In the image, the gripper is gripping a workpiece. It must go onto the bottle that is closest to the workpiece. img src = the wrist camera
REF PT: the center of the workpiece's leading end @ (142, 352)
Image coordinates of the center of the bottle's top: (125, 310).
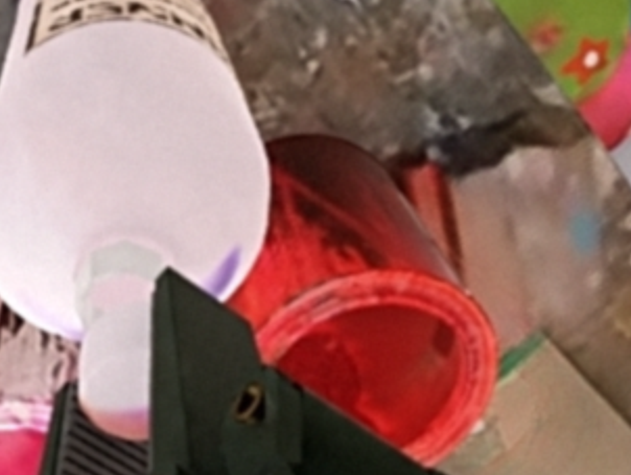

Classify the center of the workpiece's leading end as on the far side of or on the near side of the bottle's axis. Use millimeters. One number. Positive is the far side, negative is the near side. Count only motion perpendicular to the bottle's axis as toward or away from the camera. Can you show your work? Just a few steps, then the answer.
Leading end at (142, 352), bottle at (125, 310)
Gap along the axis ≈ 5.6 mm
Pushed straight on, it lands at (141, 337)
Its miss has a component of 28.4 px to the far side
Scale that way ≈ 3.7 px/mm
Offset = 28.4 / 3.7 = 7.7 mm
Answer: +7.7

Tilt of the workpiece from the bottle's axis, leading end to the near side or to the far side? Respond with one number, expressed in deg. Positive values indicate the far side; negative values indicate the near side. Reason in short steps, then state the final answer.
If it were straight, the workpiece would be seen about 36° from end-on
It's seen about 34° from end-on
Its tail end leans 36 - 34 = 2° to the near side, so its leading end points to the far side
Answer: +2
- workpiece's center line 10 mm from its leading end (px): (143, 378)
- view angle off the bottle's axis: 33°
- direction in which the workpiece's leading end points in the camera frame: [-0.06, -0.44, 0.90]
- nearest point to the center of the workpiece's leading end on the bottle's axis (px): (126, 324)
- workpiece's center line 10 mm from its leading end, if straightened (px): (145, 379)
